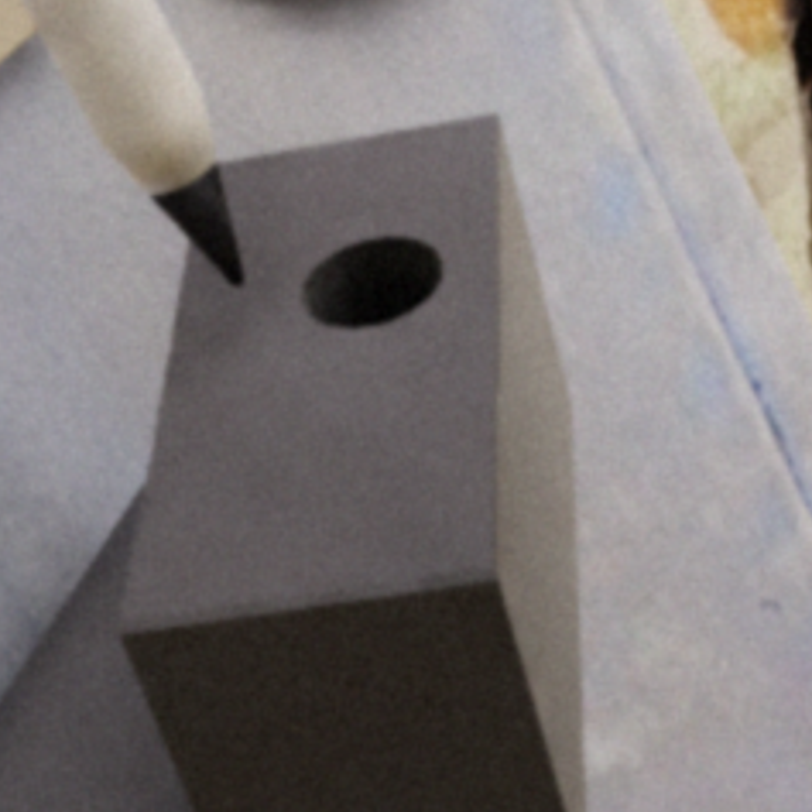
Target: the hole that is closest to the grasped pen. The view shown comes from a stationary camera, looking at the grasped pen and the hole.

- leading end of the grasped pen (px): (241, 288)
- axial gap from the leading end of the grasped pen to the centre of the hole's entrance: 3.9 mm
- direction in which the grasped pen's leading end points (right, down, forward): [0.40, 0.81, 0.41]
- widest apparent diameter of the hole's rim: 144 px
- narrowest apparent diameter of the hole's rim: 84 px

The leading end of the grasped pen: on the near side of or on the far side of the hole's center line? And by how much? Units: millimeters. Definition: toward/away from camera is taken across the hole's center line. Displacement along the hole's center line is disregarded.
near side, 0.5 mm
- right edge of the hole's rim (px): (442, 259)
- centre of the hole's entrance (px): (372, 281)
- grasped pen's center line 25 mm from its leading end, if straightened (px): (157, 44)
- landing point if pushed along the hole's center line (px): (253, 323)
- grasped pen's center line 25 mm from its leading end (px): (109, 39)

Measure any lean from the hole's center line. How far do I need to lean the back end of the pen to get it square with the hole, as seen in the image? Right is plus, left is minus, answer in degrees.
9°

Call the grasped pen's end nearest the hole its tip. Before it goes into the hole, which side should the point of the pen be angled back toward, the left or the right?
It should be angled back toward the left.

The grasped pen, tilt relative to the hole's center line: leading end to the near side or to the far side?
near side
